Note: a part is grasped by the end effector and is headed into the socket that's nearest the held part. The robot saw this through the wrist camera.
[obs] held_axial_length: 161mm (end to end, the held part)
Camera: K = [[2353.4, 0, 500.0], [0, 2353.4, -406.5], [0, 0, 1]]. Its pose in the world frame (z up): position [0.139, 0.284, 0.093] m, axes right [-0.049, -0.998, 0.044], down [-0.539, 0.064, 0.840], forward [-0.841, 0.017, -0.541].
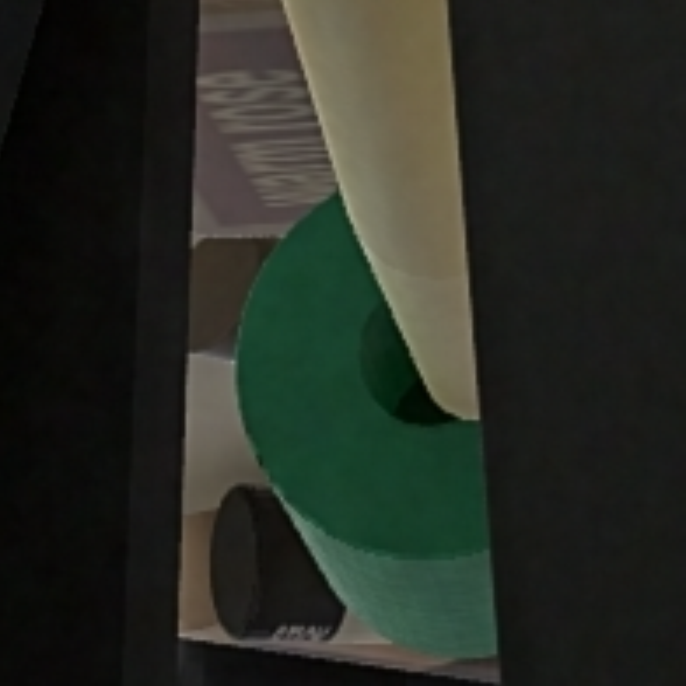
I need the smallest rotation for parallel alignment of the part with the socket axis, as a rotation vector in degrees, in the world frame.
[0, -3, -1]

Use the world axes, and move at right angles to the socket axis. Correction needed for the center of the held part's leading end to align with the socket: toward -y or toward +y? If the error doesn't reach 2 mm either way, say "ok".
+y

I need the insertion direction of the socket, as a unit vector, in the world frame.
[-1.00, 0.00, 0.00]

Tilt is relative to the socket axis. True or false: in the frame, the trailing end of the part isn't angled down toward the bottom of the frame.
True

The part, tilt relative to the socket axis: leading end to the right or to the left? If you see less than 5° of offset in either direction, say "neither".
neither

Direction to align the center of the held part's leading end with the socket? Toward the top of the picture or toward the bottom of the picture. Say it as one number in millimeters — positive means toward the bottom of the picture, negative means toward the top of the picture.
-6

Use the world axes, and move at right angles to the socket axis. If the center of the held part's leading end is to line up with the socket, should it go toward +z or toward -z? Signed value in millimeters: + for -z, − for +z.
+6

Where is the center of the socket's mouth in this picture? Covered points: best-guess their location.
(427, 352)

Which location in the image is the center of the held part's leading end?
(477, 370)

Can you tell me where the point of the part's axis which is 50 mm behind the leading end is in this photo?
(394, 43)

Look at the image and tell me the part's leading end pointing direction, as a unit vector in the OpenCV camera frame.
[0.07, 0.59, 0.81]

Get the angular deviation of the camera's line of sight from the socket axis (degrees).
15.5°

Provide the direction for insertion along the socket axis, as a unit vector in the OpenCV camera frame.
[0.05, 0.54, 0.84]

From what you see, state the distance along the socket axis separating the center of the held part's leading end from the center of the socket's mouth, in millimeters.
18 mm

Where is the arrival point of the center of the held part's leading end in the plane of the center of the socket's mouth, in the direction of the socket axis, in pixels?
(492, 435)
